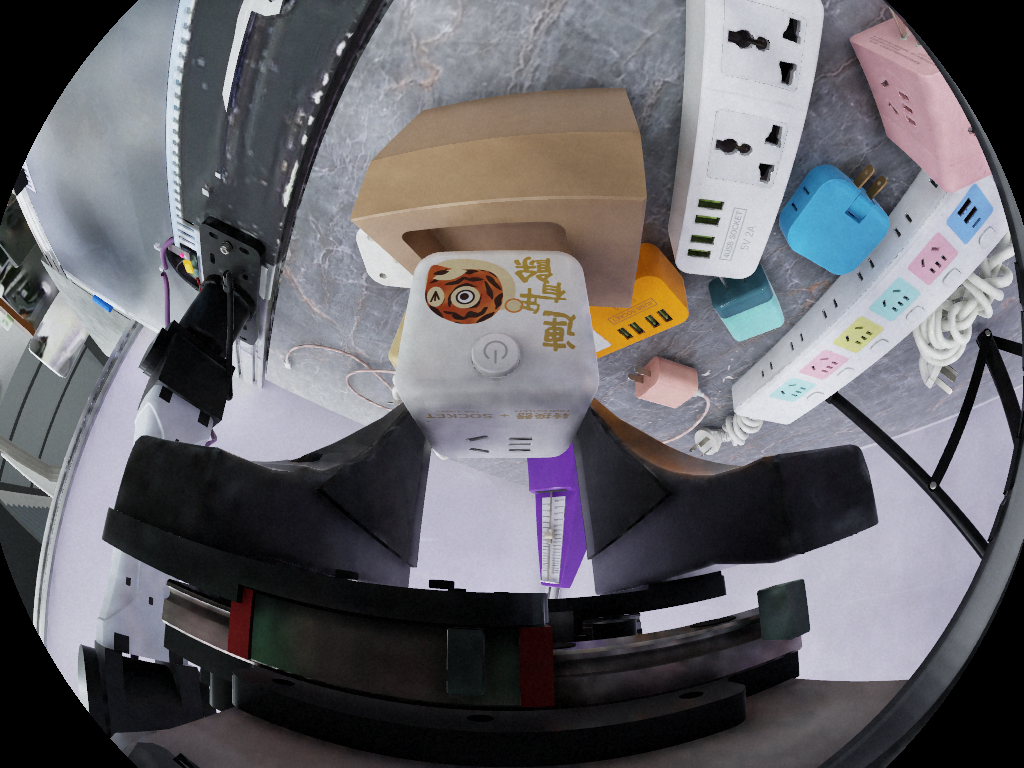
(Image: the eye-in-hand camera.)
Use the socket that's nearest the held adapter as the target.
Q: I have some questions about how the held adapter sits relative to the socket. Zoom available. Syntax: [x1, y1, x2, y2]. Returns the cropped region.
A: [270, 130, 650, 510]
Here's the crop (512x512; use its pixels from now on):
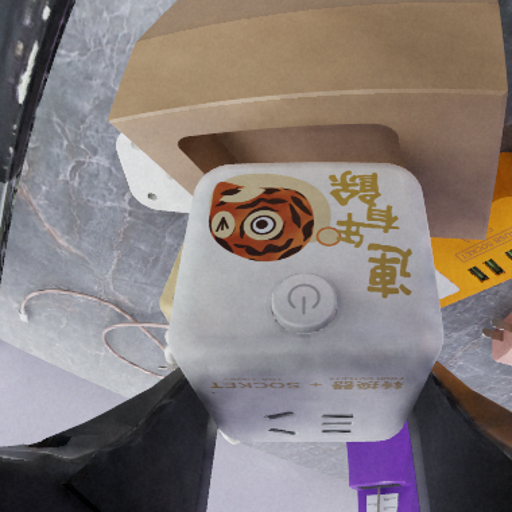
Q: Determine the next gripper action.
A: Tilt the held adapter's back end 4.6° to the left and 18.8° further from the camera, pivoting on its leading end. Twist it 13.2° anticlockwise, as seen from its back end. Move the held adapter 2.7 mm to the left. Then push it straight in.
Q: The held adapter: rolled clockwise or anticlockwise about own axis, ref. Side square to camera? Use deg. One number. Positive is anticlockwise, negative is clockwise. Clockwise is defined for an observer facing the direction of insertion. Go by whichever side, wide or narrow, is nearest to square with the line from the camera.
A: 1.7
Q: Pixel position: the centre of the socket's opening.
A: [306, 182]
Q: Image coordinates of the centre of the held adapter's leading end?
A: [309, 226]
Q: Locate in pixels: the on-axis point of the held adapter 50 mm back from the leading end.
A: [307, 384]
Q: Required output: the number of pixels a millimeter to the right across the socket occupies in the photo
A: 3.2
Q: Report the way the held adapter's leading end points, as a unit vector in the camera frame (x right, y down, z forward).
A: [-0.01, -0.89, 0.45]
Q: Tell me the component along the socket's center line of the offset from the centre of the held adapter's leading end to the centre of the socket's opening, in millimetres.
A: 15.0 mm
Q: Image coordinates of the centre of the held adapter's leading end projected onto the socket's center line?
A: [300, 226]
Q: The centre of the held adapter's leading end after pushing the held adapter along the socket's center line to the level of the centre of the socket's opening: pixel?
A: [315, 182]
